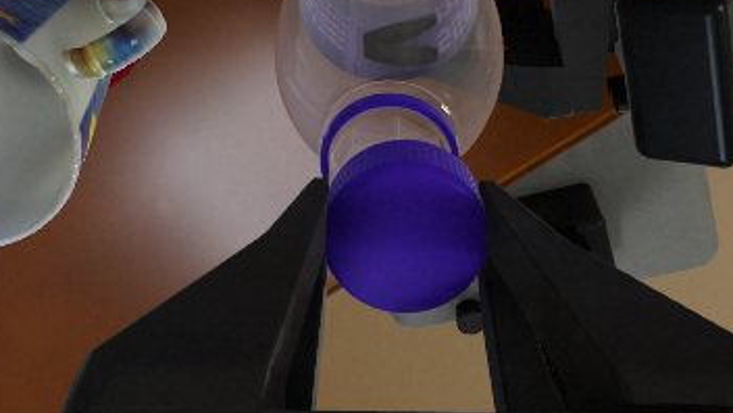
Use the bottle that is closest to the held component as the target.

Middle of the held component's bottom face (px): [403, 210]
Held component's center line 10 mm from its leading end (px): [405, 240]
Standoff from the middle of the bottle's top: 6.6 mm
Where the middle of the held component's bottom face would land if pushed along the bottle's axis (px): [402, 190]
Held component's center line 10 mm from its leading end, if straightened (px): [404, 243]
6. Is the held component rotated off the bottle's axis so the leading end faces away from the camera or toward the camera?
Away
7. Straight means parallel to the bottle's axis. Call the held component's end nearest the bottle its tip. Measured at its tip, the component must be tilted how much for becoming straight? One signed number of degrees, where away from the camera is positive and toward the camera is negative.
-4°
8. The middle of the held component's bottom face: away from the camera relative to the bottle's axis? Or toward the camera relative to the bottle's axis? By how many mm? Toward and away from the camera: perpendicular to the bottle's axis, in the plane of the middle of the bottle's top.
0.0 mm
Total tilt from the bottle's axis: 4°
